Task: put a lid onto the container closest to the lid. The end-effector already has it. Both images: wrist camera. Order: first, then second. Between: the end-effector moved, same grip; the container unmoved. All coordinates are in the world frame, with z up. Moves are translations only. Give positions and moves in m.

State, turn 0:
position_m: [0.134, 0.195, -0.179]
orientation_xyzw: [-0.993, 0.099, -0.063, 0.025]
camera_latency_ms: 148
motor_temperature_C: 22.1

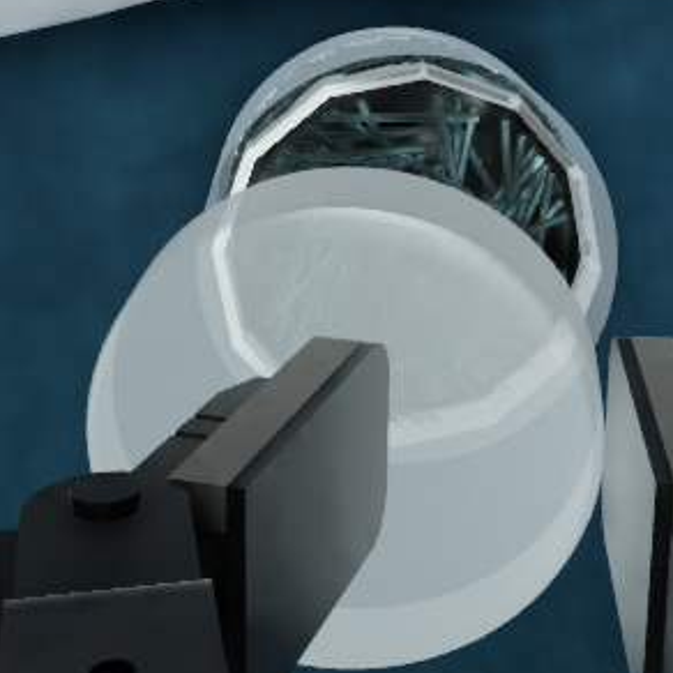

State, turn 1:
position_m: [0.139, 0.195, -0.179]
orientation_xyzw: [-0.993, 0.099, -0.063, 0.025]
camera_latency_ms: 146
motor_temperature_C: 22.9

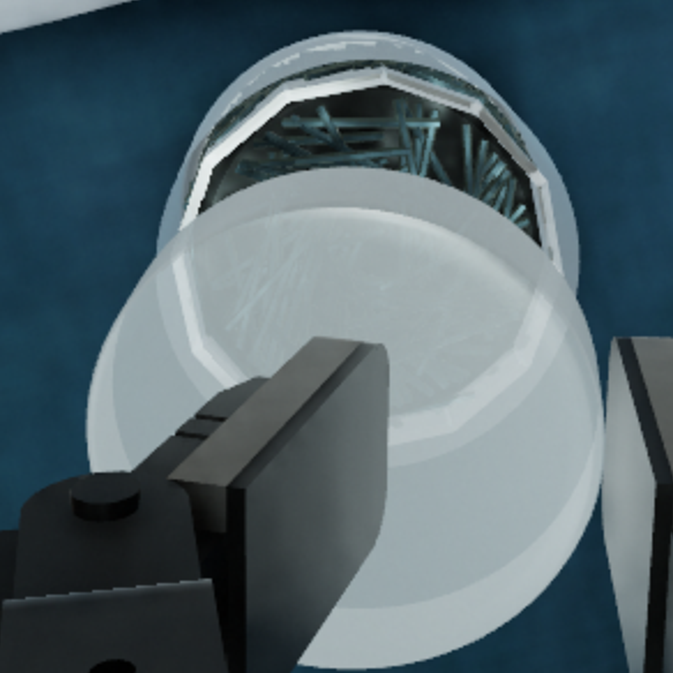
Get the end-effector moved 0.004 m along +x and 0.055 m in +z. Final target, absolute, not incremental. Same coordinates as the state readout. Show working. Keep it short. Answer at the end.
Now at [0.139, 0.195, -0.179]
Move by [0.004, 0.000, 0.055]
x: 0.139 + 0.004 = 0.143
y: 0.195 + 0.000 = 0.195
z: -0.179 + 0.055 = -0.124
Final answer: [0.143, 0.195, -0.124]
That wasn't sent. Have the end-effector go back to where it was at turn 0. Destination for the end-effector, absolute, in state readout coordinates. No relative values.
[0.134, 0.195, -0.179]
